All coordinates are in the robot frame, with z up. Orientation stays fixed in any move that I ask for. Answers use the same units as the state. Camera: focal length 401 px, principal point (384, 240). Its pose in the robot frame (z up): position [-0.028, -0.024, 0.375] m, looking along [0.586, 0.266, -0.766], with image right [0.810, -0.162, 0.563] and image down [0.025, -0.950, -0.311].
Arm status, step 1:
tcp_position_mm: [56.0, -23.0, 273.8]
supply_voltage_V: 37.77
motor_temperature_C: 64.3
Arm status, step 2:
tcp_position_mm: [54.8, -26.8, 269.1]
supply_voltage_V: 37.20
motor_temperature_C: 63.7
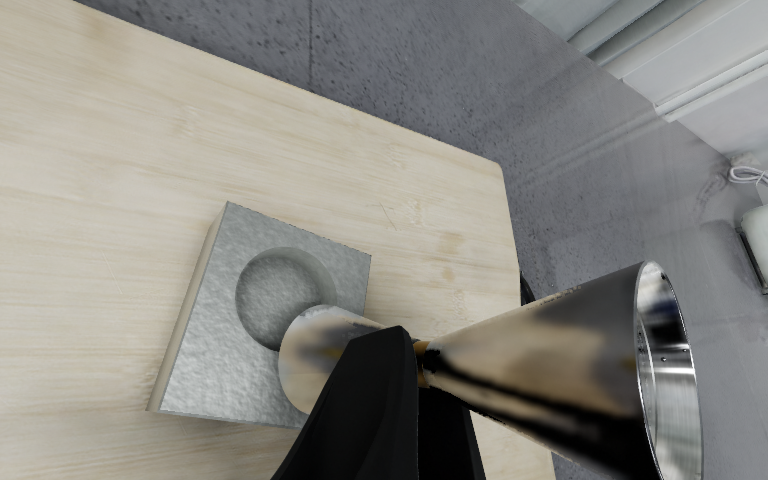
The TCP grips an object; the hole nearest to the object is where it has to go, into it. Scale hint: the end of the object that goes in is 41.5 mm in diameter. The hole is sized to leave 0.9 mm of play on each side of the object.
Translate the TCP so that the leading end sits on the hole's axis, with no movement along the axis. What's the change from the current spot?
[-9.4, 25.7, 0.0]
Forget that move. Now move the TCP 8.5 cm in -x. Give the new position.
[-30.2, -26.8, 269.1]
